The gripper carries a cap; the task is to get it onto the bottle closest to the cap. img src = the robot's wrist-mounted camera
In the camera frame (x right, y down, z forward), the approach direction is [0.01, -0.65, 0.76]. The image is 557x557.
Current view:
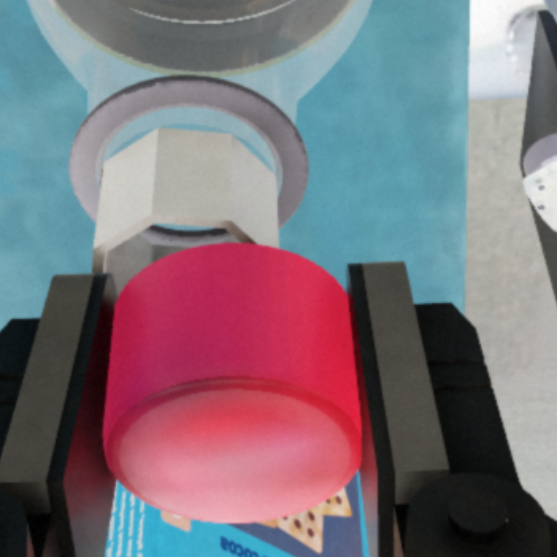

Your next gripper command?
Shift the cap 6 mm left and 4 mm toward the camera. Then push it straight on.
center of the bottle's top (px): (183, 282)
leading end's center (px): (233, 325)
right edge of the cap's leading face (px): (353, 327)
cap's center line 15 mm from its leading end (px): (234, 428)
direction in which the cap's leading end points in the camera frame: [0.00, -0.66, 0.75]
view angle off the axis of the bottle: 47°
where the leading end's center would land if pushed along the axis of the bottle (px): (233, 303)
